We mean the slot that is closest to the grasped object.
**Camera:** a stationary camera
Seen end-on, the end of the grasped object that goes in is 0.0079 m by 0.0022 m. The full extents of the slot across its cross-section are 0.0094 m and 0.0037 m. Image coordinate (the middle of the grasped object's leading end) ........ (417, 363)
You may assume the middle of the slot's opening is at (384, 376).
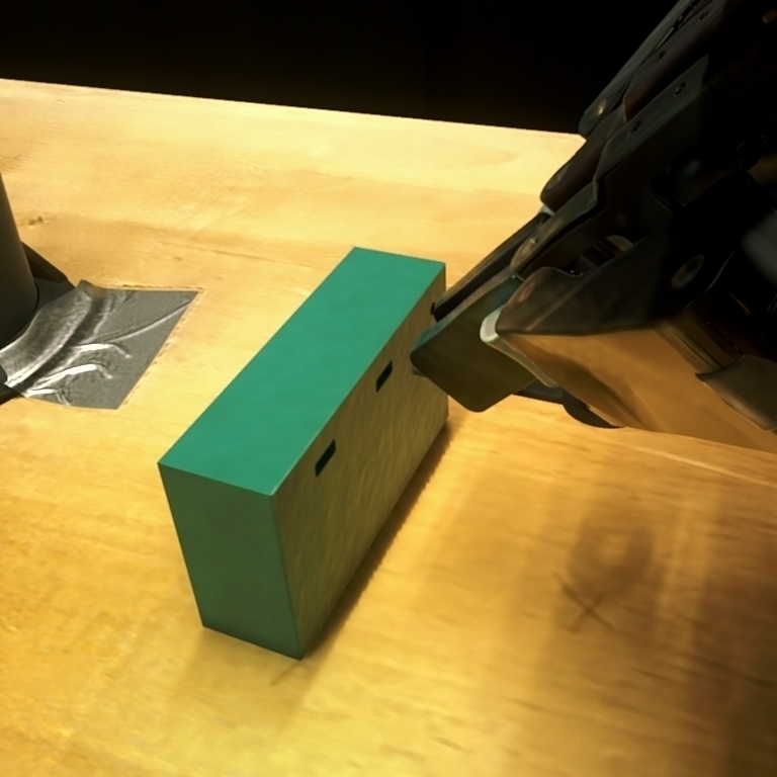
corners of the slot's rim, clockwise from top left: (392, 358), (392, 371), (376, 394), (375, 381)
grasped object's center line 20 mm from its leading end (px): (500, 379)
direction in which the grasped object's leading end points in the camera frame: [-0.91, -0.20, 0.37]
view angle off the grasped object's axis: 70°
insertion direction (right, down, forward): [-0.91, -0.21, 0.35]
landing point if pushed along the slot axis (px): (390, 356)

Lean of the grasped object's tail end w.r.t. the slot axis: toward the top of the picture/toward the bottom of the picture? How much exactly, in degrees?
1° up

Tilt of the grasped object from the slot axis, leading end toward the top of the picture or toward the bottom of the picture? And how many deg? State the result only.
1° down

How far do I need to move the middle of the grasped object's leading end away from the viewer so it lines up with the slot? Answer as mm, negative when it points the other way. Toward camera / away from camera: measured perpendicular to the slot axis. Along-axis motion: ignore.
-0.9

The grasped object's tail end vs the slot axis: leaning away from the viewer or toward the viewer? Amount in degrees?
1° toward
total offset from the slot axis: 4.8 mm
